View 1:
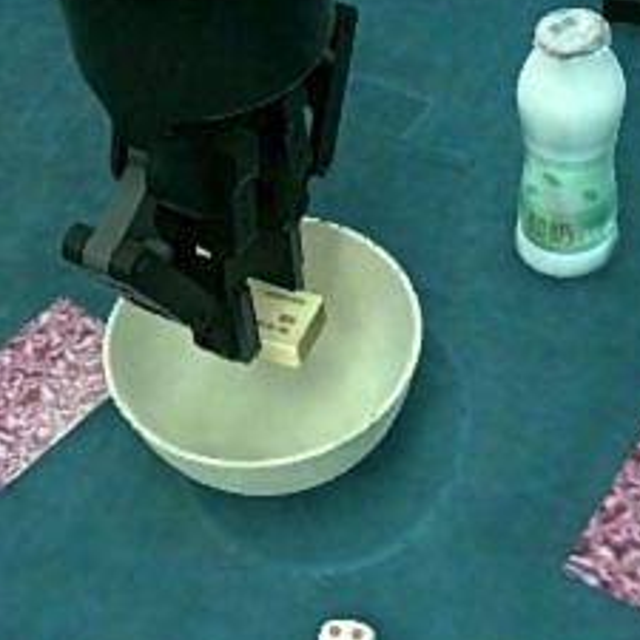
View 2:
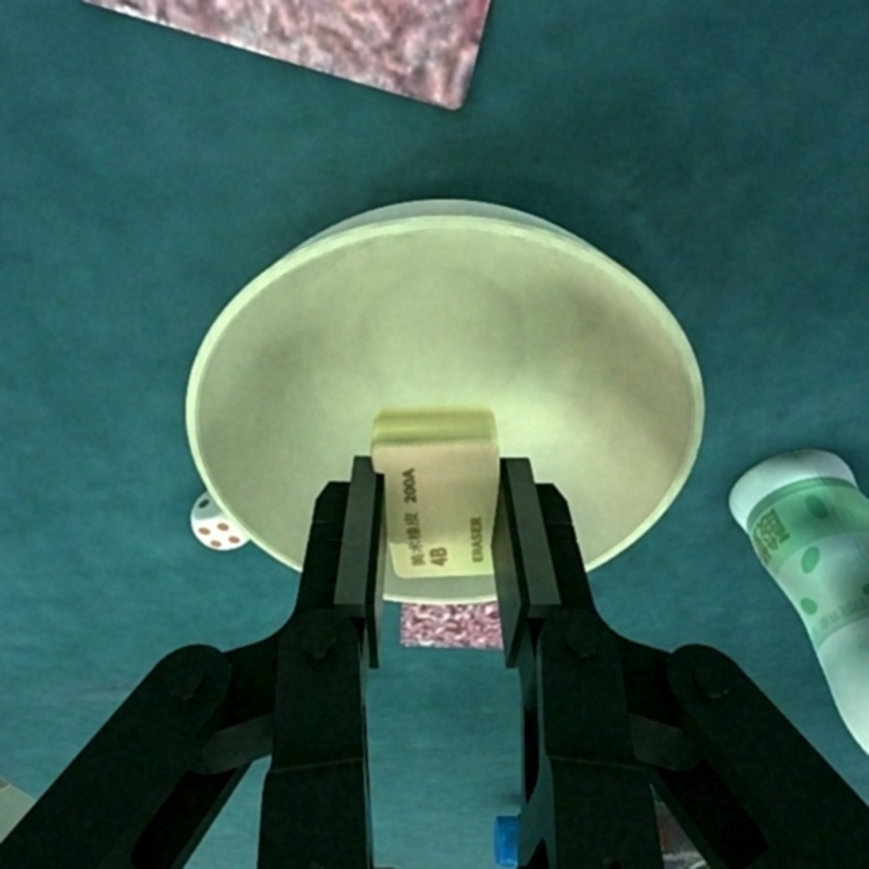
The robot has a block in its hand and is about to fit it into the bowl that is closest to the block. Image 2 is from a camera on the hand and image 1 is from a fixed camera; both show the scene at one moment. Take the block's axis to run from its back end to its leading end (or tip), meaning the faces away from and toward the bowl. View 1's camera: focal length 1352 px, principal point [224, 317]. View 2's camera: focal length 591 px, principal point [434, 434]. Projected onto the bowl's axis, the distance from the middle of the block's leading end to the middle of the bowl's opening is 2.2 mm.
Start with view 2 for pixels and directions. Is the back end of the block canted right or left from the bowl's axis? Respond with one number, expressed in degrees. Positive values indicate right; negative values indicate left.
1
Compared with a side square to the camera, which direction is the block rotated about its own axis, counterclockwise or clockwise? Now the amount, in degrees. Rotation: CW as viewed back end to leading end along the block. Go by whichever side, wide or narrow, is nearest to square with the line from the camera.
3° counterclockwise
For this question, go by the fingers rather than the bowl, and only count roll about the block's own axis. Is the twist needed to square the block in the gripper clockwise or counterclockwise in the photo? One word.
clockwise
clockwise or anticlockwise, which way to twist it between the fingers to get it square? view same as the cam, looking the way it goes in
clockwise
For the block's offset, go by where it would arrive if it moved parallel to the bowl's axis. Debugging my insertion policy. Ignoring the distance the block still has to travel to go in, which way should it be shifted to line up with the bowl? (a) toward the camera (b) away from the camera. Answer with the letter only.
a
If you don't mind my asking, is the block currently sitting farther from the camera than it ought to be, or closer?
farther
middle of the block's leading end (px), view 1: [261, 330]
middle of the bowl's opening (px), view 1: [259, 331]
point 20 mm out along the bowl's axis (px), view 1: [252, 296]
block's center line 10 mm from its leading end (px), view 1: [256, 312]
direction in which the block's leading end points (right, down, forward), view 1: [0.16, 0.64, 0.75]
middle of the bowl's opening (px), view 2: [443, 465]
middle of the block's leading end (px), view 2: [440, 476]
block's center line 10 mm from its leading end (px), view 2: [441, 508]
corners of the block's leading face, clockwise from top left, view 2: [372, 406], [494, 398], [496, 534], [396, 539]
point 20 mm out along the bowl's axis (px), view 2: [444, 532]
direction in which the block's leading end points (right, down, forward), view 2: [-0.01, -0.64, 0.77]
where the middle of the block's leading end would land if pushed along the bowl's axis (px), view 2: [440, 469]
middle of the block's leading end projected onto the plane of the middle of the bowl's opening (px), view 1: [261, 334]
